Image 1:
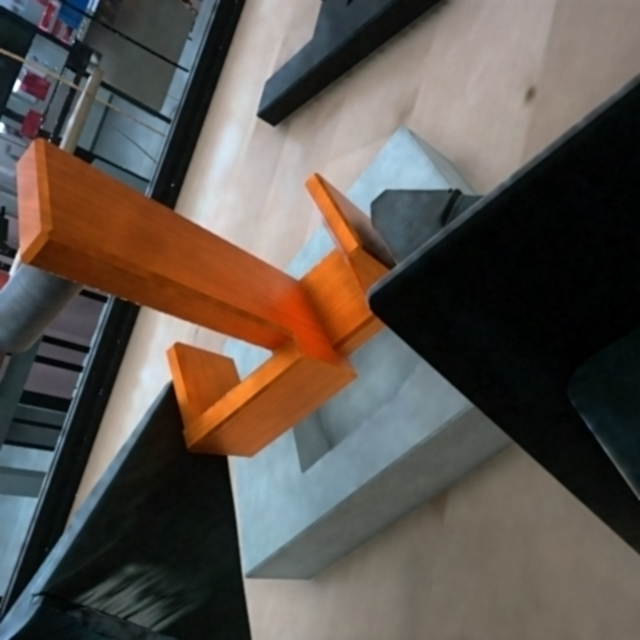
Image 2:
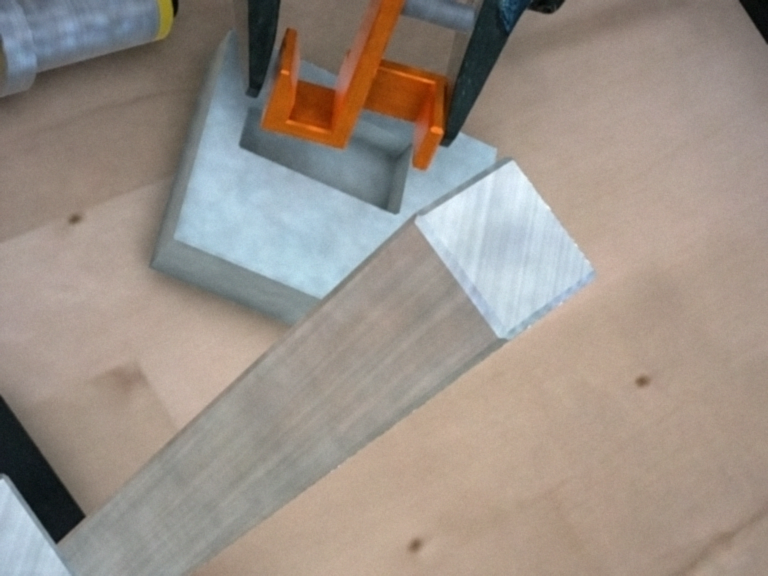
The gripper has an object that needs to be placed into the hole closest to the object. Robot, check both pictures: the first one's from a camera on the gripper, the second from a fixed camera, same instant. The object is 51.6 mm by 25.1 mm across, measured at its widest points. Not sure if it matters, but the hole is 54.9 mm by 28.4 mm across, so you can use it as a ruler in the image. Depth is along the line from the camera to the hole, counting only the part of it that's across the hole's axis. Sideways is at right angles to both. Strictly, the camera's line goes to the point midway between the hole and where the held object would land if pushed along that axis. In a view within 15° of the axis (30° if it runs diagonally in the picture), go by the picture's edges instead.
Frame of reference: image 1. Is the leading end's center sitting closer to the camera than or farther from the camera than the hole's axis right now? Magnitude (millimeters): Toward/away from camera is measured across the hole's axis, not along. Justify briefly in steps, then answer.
Image 1: leading end at [315, 345], hole at [359, 359]
Image 2: leading end at [347, 123], hole at [328, 144]
Let g be the gap along the axis, d the offset away from image 1's camera, and s the offset downward in image 1
s ≈ 0.3 mm
In image 1 it looks 9.8 mm out along the axis: 0.78 g + 0.63 d = 9.8
In image 2 it looks -0.2 mm across the axis (right is positive): 0.89 d + 0.46 s = -0.2
Solving: g = 12.9 mm, d = -0.4 mm
Answer: 0.4 mm closer

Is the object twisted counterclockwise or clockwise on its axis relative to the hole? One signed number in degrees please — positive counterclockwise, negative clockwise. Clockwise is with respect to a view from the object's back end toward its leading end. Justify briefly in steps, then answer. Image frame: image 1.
Across its leading end, its midline runs from [235, 410] to [409, 268]
Matched to the hole, that would run from [235, 408] to [411, 271]
So it's rolled about 2° counterclockwise
Answer: 2

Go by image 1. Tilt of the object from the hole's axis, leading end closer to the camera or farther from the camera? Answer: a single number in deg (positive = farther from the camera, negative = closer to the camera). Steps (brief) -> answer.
If it were straight, the object would be seen about 56° from end-on
It's seen about 40° from end-on
Its back end leans 56 - 40 = 16° closer to the camera, so its leading end points farther from the camera
Answer: 16
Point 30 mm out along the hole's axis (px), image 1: [247, 319]
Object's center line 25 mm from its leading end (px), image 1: [231, 311]
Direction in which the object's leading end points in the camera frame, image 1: [0.58, 0.28, 0.76]
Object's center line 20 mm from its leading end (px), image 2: [366, 75]
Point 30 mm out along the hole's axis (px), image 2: [372, 97]
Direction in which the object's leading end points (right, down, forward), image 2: [-0.29, 0.63, 0.72]
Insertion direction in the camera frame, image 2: [-0.45, 0.40, 0.80]
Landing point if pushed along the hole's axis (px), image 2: [328, 143]
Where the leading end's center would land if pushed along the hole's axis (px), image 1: [360, 361]

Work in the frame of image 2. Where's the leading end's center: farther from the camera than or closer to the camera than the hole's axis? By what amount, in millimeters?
0.5 mm farther
